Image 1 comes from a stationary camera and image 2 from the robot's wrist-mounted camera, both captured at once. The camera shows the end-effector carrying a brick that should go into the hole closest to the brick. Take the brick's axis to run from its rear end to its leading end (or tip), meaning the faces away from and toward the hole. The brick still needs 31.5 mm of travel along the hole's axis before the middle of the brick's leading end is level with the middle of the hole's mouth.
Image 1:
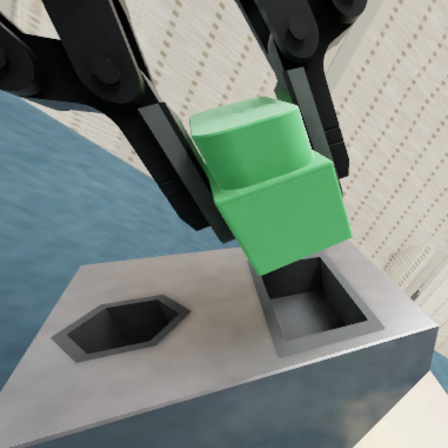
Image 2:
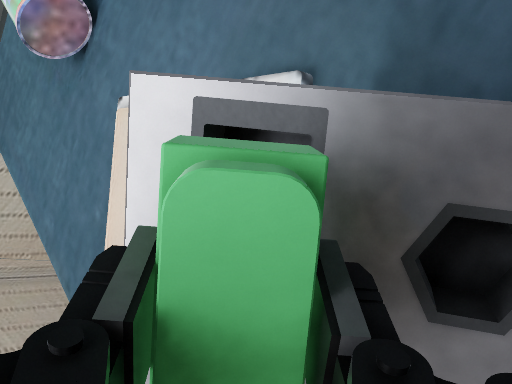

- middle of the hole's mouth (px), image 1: (306, 289)
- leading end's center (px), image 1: (284, 221)
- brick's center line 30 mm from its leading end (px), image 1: (244, 130)
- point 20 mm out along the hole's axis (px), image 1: (301, 248)
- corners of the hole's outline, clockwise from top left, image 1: (257, 265), (319, 256), (368, 320), (285, 341)
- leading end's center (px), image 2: (234, 270)
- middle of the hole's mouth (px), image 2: (247, 234)
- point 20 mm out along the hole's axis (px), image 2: (228, 253)
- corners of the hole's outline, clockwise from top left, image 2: (204, 123), (312, 134), (290, 341), (191, 321)
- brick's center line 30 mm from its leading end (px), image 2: (232, 324)
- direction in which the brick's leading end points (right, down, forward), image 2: [-0.03, -0.18, 0.98]
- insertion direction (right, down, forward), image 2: [0.25, -0.18, 0.95]
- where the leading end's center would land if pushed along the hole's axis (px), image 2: (264, 236)
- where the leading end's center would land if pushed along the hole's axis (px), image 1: (294, 292)

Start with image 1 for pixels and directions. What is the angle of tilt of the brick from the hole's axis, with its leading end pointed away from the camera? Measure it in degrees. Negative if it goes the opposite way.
+5

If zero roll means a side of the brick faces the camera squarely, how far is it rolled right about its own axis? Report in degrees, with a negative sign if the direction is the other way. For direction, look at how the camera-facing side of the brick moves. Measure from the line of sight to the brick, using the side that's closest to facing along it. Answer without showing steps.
+4

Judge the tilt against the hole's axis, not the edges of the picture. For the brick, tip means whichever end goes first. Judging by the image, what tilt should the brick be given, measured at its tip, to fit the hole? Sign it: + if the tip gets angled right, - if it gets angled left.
-15°

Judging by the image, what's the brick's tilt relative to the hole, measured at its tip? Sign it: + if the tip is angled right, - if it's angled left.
15°

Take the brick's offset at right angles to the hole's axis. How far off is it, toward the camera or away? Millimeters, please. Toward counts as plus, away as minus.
+1 mm

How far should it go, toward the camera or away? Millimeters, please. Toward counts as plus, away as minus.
-1 mm

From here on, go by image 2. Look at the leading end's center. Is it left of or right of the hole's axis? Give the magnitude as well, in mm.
right, 5 mm

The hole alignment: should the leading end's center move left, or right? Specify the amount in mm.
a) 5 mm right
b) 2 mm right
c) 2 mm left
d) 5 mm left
d

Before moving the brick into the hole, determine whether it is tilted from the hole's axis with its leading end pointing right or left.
left

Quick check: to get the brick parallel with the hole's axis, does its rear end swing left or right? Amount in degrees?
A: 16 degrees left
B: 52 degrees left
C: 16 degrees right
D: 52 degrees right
A

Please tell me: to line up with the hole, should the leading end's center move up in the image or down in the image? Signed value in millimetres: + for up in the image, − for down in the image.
0
